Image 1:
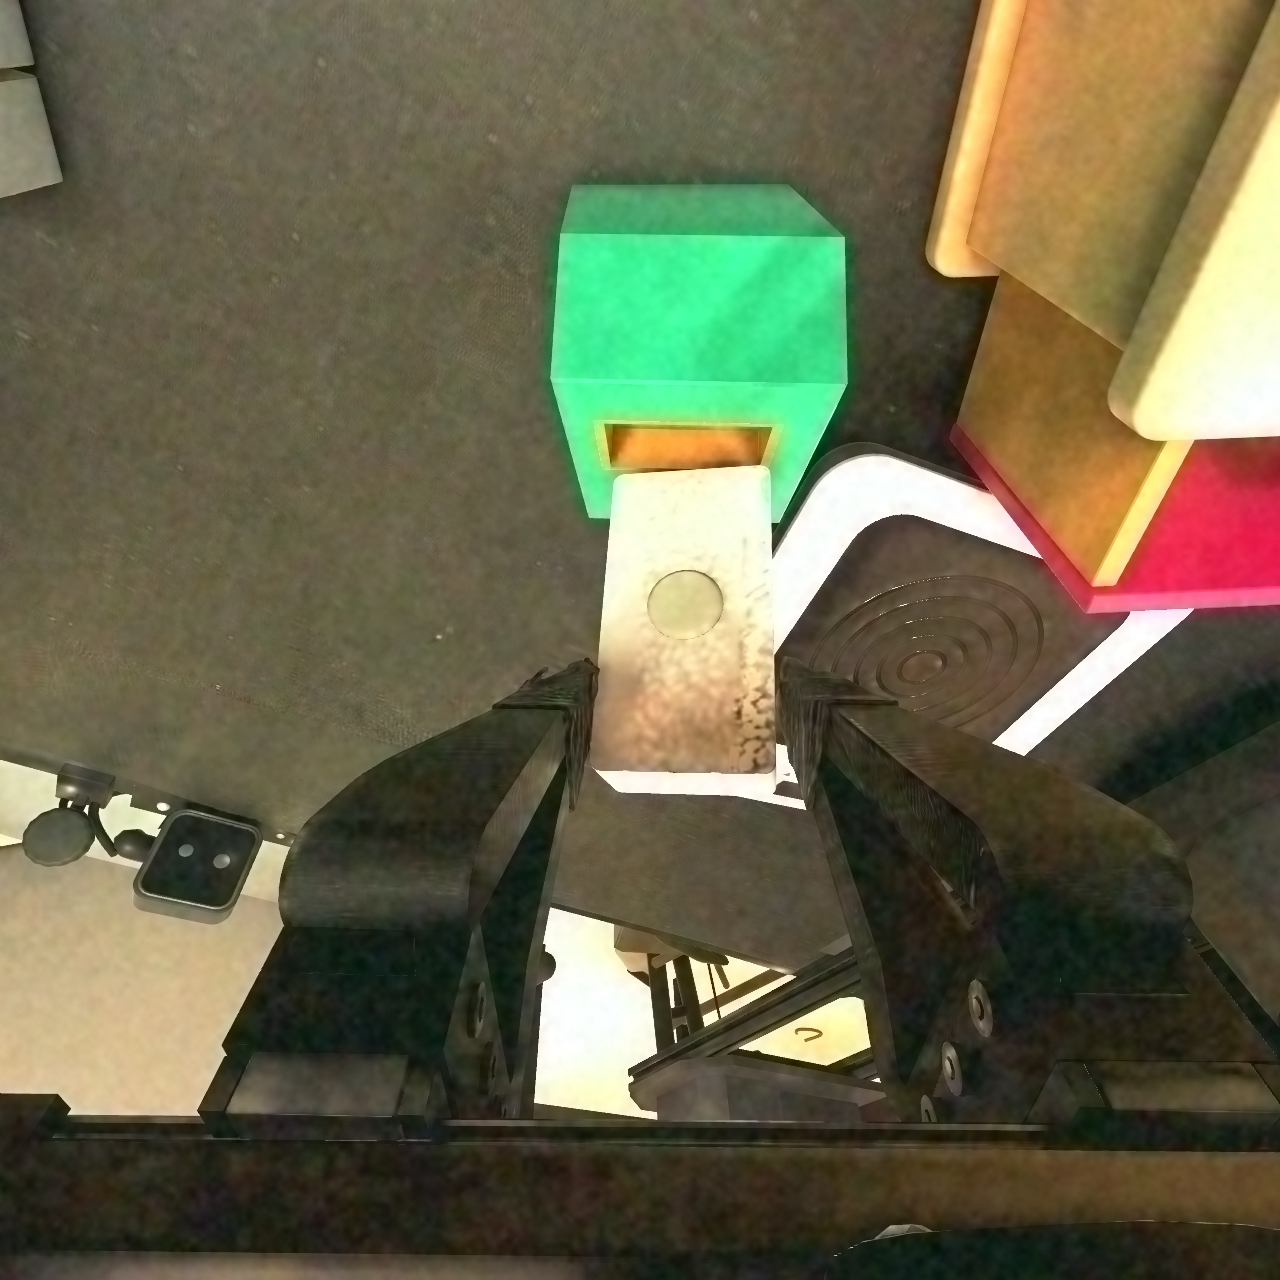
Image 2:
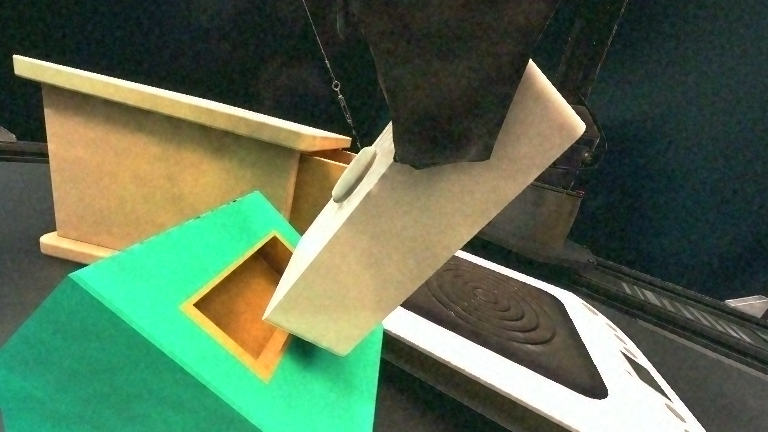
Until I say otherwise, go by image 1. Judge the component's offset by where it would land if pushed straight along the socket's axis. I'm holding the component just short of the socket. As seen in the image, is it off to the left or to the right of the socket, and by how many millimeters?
To the right, 3 mm
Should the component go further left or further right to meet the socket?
left
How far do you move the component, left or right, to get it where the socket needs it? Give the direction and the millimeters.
3 mm left
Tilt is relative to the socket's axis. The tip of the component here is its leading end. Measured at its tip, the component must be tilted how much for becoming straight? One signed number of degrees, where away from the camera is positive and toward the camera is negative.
-12°
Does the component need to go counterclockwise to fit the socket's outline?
No
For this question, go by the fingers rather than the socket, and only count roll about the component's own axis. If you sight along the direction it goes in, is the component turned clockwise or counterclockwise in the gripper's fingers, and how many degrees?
Counterclockwise, 10 degrees
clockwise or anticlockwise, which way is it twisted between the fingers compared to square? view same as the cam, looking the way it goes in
anticlockwise
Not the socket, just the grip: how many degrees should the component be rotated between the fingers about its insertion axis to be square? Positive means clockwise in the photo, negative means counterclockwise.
10°
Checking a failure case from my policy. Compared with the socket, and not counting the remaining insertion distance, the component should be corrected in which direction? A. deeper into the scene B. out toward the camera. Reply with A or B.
B
